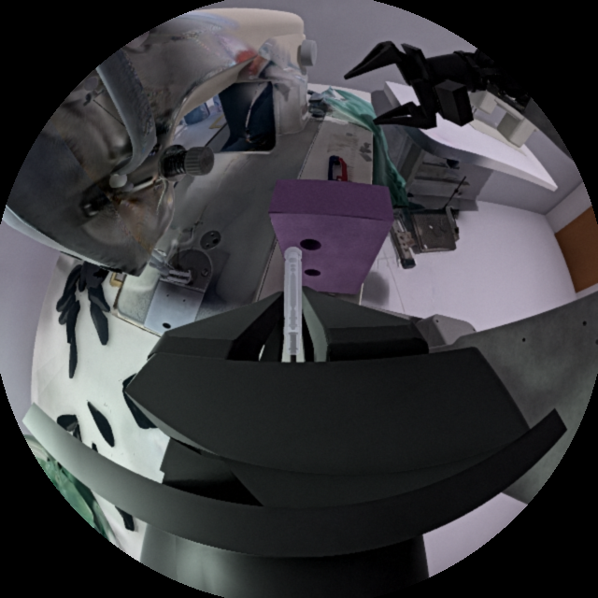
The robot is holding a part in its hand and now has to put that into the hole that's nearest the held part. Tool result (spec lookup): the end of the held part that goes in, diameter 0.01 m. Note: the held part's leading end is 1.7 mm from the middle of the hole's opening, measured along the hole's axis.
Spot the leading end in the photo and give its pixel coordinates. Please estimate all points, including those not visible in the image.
(293, 249)
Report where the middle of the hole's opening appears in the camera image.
(310, 244)
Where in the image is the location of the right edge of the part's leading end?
(301, 250)
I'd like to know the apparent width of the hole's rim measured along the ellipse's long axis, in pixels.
22 px
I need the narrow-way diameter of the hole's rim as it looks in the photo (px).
11 px
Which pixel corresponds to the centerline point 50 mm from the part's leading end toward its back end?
(293, 336)
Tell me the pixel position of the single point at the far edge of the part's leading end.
(293, 253)
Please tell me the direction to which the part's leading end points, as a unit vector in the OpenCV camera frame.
[-0.01, -0.95, 0.30]
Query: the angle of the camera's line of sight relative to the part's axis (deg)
59°
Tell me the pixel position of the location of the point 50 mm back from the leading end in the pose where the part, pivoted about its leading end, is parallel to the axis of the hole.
(281, 335)
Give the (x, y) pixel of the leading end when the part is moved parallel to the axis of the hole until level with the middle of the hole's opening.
(293, 247)
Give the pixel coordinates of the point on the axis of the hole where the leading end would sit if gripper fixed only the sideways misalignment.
(310, 247)
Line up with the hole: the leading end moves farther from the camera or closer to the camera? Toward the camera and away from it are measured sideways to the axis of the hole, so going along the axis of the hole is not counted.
closer
